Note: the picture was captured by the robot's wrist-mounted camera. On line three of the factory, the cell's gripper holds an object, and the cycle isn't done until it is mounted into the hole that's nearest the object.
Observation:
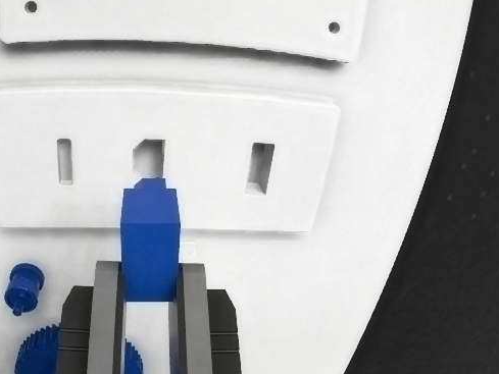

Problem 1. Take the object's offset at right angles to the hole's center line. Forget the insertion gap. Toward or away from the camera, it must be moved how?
Away from the camera
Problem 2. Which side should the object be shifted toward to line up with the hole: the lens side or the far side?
the far side
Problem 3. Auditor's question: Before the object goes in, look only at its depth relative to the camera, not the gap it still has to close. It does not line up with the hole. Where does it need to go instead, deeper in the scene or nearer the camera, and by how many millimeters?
Deeper in the scene, 2 mm
